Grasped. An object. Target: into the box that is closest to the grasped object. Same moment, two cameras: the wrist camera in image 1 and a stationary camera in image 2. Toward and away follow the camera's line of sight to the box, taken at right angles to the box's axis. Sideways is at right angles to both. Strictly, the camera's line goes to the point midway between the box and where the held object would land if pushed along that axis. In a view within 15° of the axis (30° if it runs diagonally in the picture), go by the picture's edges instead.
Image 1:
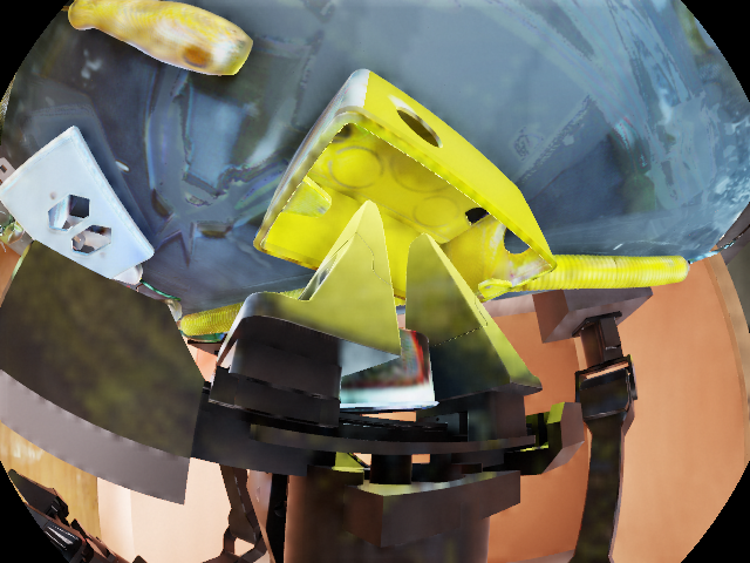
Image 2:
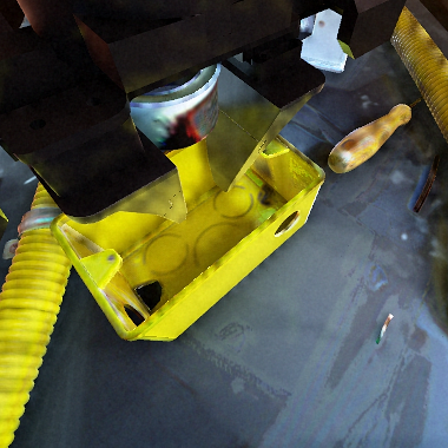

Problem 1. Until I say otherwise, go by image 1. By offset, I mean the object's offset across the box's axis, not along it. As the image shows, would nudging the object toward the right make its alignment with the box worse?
No
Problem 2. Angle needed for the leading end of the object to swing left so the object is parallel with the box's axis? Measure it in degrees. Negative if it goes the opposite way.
-3.3
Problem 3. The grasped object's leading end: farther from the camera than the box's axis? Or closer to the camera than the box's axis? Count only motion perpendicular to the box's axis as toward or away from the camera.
farther
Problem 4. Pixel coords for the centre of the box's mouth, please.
(422, 256)
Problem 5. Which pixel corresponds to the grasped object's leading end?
(373, 347)
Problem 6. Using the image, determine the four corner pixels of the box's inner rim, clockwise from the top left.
(343, 116), (553, 267), (451, 313), (259, 247)
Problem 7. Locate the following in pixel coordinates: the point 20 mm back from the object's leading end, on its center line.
(376, 403)
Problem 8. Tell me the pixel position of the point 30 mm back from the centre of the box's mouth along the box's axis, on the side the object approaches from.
(429, 333)
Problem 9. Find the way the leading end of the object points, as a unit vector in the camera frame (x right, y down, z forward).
[-0.05, -0.87, 0.49]
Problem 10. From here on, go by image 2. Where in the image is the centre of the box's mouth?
(197, 196)
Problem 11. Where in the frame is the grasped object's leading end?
(171, 112)
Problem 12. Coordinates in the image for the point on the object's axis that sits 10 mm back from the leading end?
(163, 92)
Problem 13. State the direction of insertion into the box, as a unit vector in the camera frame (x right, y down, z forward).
[-0.03, 0.51, 0.86]
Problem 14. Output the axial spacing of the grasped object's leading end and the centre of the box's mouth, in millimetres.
31.8 mm
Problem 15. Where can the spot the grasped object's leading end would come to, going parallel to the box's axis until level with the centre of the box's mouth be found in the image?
(189, 163)
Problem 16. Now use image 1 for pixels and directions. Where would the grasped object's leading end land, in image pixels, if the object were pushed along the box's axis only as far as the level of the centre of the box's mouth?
(374, 269)
